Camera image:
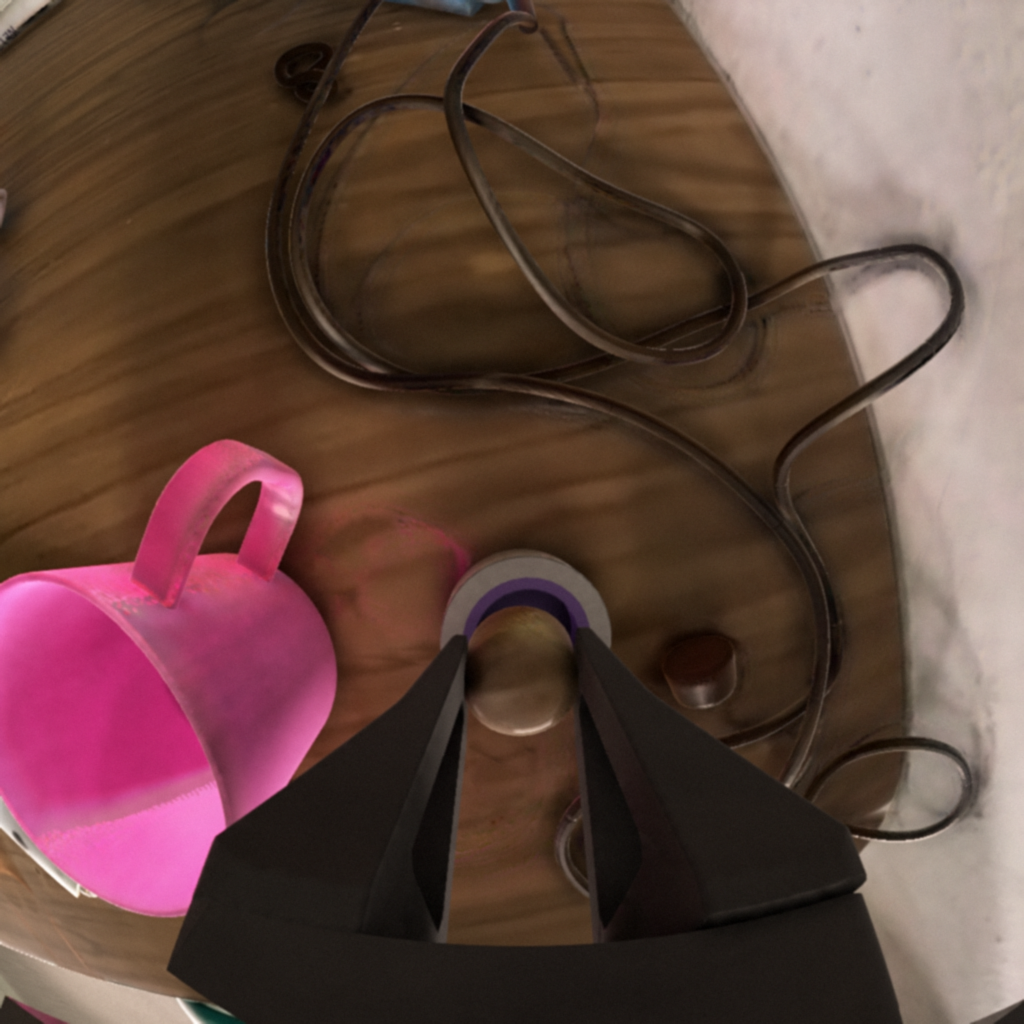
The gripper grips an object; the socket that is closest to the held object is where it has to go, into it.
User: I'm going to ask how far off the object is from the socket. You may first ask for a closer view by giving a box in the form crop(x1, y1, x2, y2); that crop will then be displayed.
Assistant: crop(370, 470, 630, 730)
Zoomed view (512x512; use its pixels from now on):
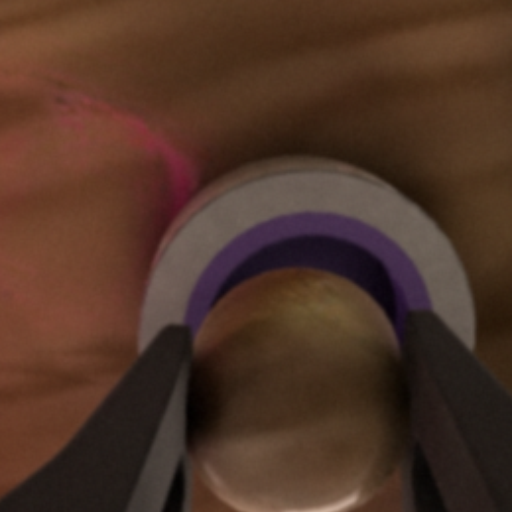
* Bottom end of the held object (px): (294, 366)
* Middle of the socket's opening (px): (309, 338)
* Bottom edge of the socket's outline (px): (308, 437)
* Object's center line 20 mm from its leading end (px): (296, 426)
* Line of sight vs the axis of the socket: 16°
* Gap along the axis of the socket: 24 mm
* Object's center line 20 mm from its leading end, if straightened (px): (308, 418)
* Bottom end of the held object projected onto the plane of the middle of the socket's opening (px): (282, 320)
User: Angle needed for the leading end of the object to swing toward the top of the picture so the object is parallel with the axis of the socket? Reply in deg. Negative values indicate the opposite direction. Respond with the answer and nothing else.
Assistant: -2
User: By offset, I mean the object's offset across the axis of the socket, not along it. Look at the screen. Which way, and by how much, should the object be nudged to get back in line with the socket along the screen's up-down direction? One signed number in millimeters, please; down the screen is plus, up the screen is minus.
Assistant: +3 mm
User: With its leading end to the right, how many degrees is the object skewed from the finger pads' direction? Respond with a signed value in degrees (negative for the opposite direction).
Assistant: 0
